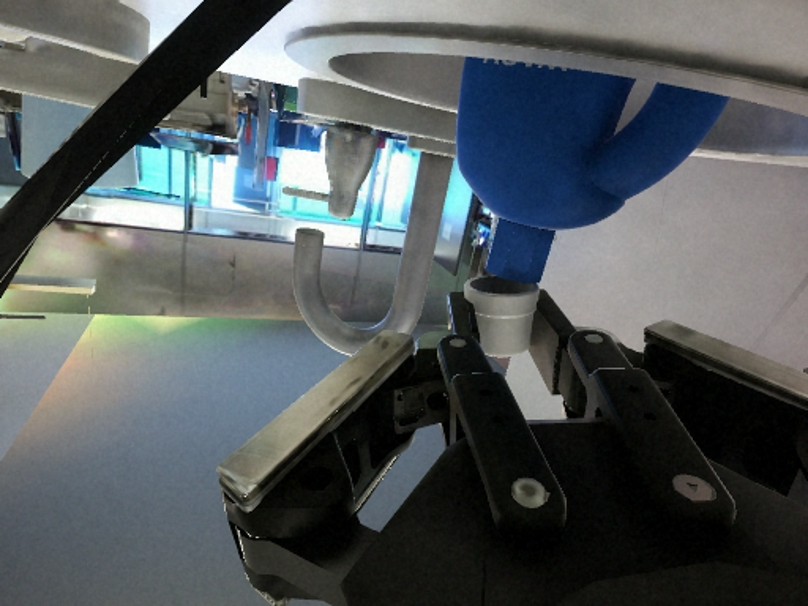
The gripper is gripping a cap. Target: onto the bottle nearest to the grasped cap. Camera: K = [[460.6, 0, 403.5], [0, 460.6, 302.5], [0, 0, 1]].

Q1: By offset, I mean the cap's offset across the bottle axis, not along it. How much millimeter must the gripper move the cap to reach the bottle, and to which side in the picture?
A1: 2.6 mm to the right
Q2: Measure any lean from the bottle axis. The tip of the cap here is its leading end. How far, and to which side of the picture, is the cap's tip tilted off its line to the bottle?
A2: 11° to the left
